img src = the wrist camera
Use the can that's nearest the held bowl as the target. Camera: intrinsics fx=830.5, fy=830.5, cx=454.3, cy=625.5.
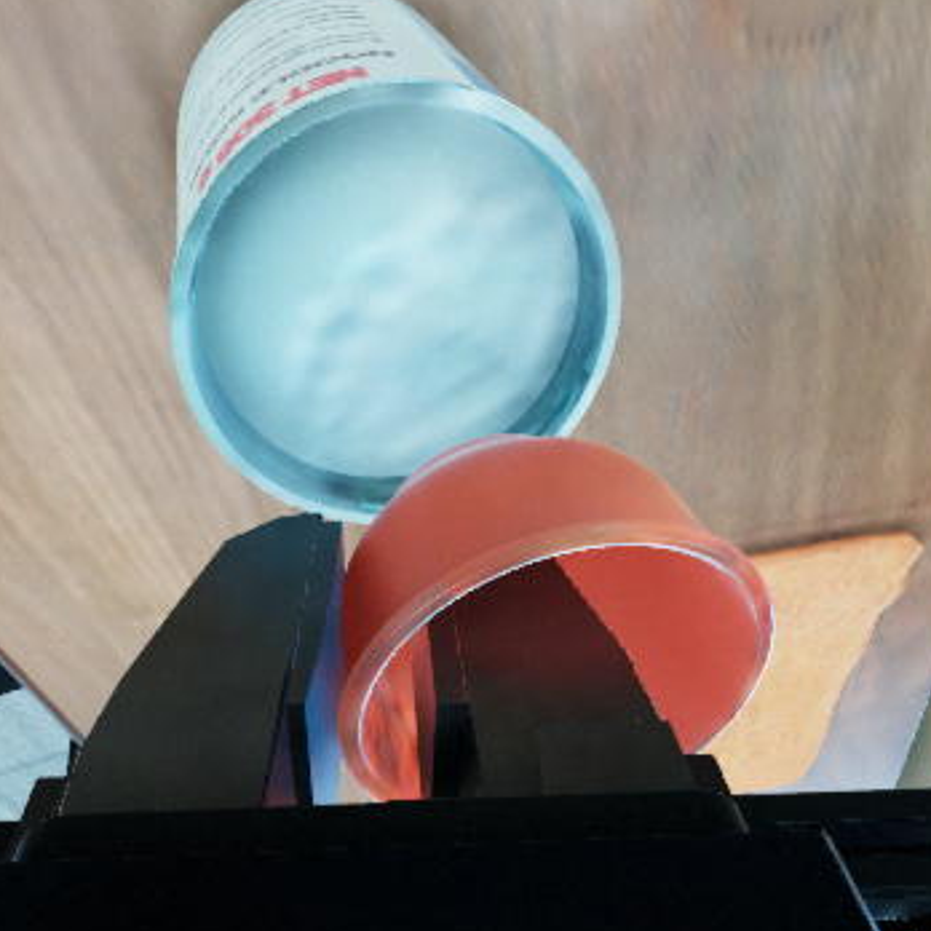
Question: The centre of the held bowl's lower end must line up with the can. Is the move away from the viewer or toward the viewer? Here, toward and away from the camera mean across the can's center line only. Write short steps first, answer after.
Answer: Leading end at [486, 524], can at [407, 345]
Gap along the axis ≈ 27.1 mm
Pushed straight in, it lands at [441, 415]
Its miss has a component of 78.0 px away from the viewer
Scale that way ≈ 6.04 px/mm
Offset = 78.0 / 6.04 = 12.9 mm
Answer: Toward
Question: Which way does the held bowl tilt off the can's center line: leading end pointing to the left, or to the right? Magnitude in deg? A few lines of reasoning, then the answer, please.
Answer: Leading end at [486, 524]
10 mm back along its center line: [507, 573]
If it were straight, that would be at [506, 574]
The difference has a component of 0.7 px to the right
At about 8.18 px/mm, that's 0.7 / 8.18 = 0.1 mm
Its rear end leans asin(0.1 / 10) = 1° that way, so its leading end points to the left
Answer: Left, 1°
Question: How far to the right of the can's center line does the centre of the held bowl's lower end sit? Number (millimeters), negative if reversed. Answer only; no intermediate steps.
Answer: 0.7
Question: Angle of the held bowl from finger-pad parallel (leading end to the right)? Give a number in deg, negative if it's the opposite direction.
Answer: -9
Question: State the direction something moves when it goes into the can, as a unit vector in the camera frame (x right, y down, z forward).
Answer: [-0.23, -0.70, 0.68]
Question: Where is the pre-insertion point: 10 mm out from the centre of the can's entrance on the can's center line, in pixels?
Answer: [421, 380]
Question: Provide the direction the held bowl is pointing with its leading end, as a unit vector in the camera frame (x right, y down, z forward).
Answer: [-0.23, -0.69, 0.69]
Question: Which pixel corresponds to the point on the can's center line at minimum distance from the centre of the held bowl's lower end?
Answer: [450, 450]
